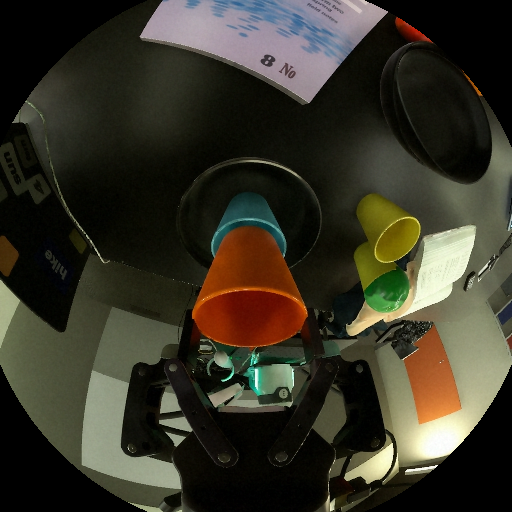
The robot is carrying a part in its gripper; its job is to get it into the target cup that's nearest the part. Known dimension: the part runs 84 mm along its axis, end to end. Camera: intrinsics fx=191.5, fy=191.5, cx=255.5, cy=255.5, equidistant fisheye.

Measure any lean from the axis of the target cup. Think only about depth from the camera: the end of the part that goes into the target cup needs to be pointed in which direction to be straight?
Toward the camera
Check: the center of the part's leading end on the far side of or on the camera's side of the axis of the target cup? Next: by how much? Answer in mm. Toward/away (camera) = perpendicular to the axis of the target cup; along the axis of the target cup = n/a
8 mm to the camera's side
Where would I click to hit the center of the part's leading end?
(248, 248)
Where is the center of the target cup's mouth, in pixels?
(248, 250)
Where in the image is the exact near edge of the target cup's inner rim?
(248, 220)
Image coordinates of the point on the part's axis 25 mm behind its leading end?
(248, 266)
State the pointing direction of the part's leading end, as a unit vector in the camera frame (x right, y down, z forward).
[-0.04, -0.64, 0.77]
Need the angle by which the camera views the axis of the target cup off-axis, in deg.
42
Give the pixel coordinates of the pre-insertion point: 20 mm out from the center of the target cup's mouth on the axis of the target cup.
(249, 264)
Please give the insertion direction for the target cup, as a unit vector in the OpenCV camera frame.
[-0.04, -0.69, 0.72]
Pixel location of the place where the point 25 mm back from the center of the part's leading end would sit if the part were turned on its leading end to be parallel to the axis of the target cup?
(249, 267)
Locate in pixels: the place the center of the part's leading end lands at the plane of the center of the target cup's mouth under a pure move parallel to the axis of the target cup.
(248, 244)
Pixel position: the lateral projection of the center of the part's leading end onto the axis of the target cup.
(248, 254)
